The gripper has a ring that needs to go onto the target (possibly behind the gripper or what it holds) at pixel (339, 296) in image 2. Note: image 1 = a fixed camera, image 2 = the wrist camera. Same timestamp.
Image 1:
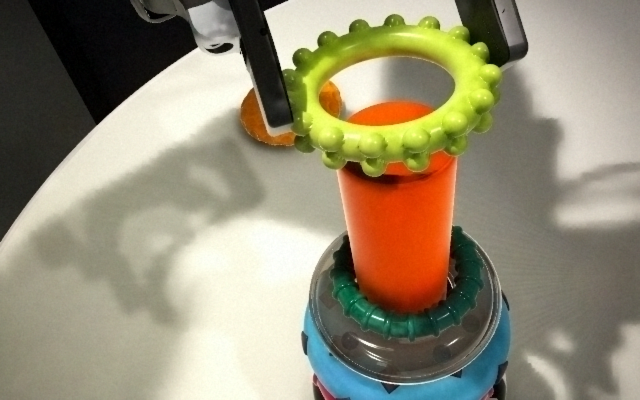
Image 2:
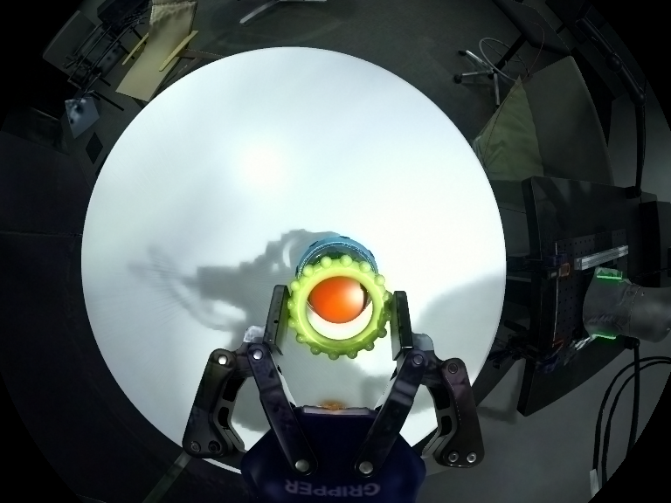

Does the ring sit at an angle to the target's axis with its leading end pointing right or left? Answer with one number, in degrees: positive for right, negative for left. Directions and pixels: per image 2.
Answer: 0
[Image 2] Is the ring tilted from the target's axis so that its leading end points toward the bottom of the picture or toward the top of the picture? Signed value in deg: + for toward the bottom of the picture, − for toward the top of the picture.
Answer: -2
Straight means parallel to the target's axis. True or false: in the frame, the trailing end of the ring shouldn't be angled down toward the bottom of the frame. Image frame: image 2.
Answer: True
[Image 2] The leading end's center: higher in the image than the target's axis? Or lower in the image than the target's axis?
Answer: Lower
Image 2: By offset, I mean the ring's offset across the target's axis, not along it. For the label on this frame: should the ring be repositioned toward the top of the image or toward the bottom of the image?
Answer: Top
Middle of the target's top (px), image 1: (394, 136)
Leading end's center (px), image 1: (386, 107)
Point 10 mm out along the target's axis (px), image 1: (393, 111)
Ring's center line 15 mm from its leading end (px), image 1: (383, 66)
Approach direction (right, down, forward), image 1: [0.13, 0.66, 0.74]
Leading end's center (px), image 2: (339, 306)
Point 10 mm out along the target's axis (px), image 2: (339, 299)
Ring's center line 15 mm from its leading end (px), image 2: (339, 312)
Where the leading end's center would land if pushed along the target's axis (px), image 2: (339, 303)
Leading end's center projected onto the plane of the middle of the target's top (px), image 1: (388, 127)
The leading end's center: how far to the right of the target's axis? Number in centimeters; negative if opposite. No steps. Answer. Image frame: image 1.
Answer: -0.18
